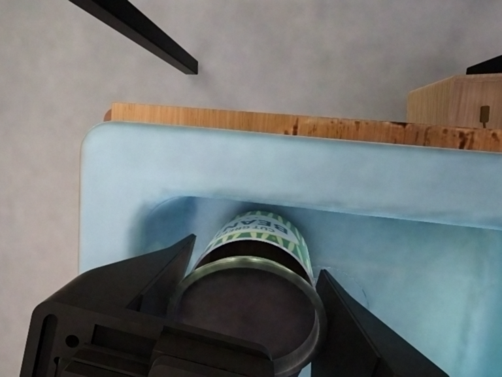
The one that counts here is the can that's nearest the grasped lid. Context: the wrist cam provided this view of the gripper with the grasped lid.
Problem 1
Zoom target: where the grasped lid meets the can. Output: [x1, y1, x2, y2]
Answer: [130, 137, 370, 377]
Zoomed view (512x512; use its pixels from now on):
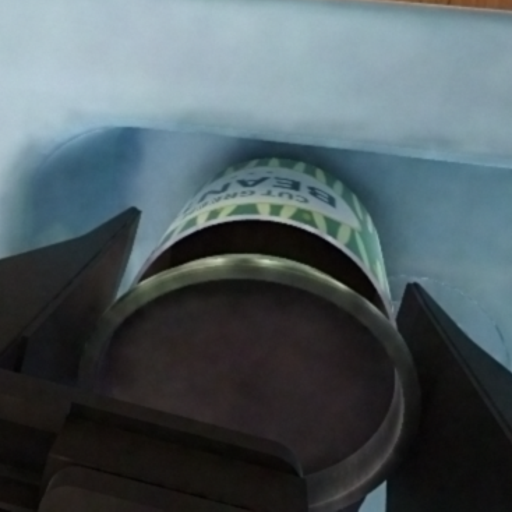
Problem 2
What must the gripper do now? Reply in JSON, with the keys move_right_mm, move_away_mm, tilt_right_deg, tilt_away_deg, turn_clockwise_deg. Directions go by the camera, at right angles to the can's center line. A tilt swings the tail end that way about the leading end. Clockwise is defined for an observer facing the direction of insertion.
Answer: {"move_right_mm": 0.2, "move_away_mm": 1.1, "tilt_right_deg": -4, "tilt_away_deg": -14, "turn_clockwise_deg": 0}
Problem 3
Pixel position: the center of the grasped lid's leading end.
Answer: (250, 371)
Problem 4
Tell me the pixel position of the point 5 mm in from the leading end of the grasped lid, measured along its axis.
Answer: (248, 389)
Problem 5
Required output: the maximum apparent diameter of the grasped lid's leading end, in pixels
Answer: 284 px
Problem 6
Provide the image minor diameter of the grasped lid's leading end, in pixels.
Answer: 217 px
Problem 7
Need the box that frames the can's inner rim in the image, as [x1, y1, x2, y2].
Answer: [121, 218, 395, 476]
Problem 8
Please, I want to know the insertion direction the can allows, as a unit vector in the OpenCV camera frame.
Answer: [0.10, -0.15, 0.98]
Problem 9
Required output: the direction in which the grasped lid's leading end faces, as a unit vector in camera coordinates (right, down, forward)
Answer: [0.07, -0.40, 0.91]
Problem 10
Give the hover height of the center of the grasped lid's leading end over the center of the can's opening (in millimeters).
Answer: 10 mm
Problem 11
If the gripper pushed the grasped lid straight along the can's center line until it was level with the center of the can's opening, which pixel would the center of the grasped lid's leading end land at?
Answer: (255, 346)
